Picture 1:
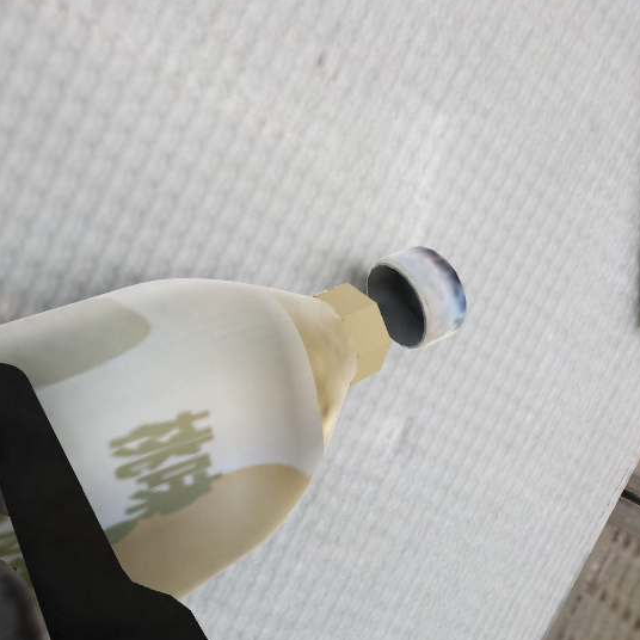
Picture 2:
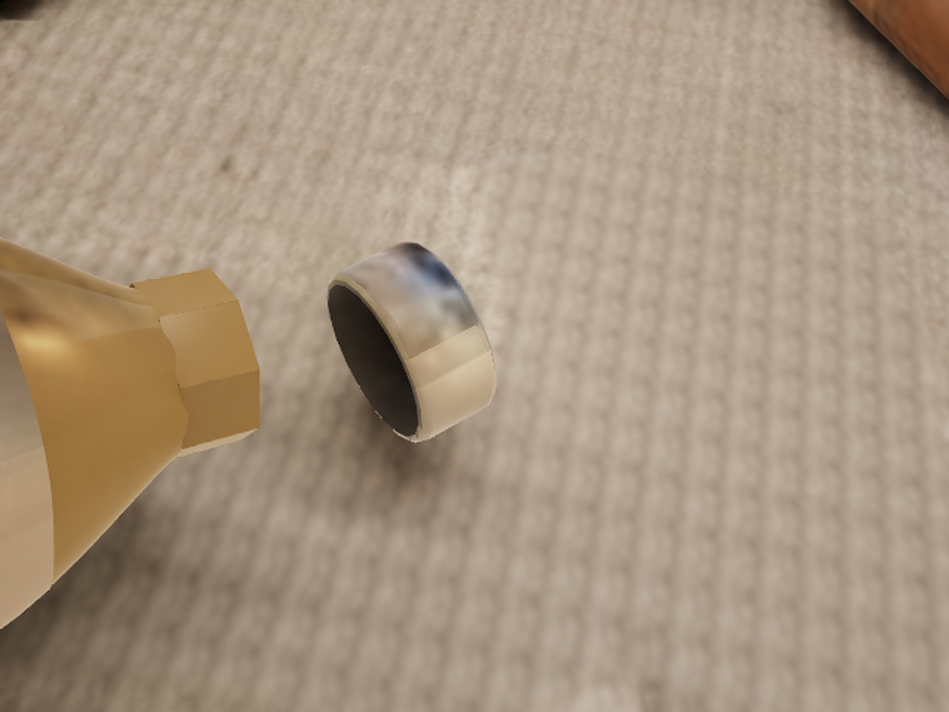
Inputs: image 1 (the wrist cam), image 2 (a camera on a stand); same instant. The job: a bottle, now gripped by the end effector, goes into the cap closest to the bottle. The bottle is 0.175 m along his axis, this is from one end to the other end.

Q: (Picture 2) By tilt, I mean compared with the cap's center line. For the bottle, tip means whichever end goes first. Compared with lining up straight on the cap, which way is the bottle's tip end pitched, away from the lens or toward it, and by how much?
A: Away from the lens, 9°
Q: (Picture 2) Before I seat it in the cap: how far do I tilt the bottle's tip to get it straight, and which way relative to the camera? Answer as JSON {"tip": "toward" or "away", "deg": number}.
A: {"tip": "toward", "deg": 9}
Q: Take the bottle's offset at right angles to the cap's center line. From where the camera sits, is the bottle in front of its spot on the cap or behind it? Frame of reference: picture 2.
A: in front
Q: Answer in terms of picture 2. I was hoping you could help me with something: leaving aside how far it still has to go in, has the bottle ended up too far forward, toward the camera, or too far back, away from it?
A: forward
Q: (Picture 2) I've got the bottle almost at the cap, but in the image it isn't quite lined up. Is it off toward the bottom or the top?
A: top
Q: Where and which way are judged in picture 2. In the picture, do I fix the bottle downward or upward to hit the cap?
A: Fix it downward in the picture.
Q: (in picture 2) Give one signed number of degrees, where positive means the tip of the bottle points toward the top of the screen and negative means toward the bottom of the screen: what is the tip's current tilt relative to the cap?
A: -12
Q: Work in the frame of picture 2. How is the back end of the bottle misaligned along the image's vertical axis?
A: Tilted up
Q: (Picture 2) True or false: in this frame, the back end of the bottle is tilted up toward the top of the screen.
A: True
